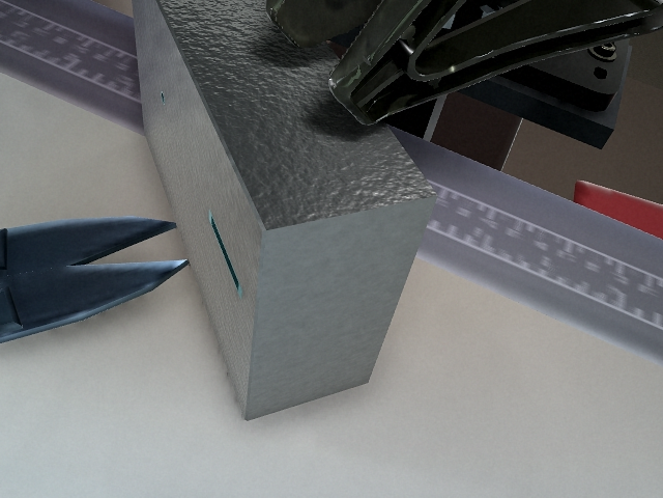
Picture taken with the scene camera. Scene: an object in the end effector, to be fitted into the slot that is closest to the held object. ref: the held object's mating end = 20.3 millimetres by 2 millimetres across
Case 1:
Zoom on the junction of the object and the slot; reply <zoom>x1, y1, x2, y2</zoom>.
<zoom>0, 60, 390, 450</zoom>
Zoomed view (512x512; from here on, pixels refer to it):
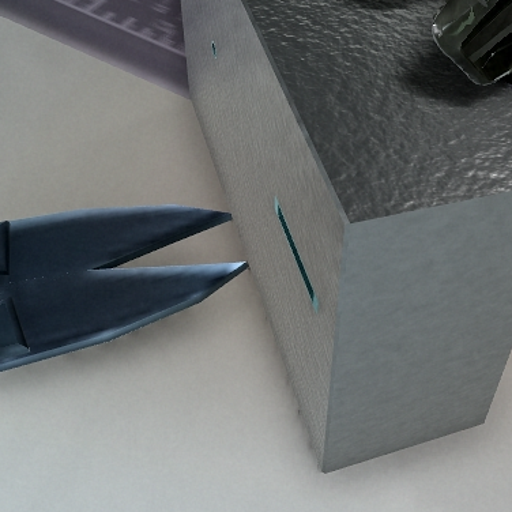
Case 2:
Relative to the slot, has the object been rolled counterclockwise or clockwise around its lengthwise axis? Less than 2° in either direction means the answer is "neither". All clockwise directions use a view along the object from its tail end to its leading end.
clockwise
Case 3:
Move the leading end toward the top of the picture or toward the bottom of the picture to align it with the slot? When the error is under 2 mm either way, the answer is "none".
down
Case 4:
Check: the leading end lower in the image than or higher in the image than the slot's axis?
higher
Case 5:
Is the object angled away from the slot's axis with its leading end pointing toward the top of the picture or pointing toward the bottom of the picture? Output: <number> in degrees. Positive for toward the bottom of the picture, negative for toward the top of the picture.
-1
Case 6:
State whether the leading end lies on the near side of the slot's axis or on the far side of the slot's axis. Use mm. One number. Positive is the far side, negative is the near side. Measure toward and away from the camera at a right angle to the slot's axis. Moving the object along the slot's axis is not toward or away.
-9.0
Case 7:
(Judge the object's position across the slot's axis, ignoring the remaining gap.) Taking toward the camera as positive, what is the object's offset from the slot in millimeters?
9.0 mm
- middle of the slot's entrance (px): (295, 252)
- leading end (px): (239, 240)
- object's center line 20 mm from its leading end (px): (108, 269)
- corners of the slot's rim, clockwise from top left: (278, 203), (314, 292), (313, 304), (278, 215)
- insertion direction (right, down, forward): [0.91, -0.20, 0.36]
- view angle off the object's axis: 83°
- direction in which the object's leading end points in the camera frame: [0.91, -0.23, 0.34]
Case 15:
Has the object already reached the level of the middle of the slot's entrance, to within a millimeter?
no
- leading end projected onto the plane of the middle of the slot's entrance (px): (301, 227)
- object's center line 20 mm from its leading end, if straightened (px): (107, 266)
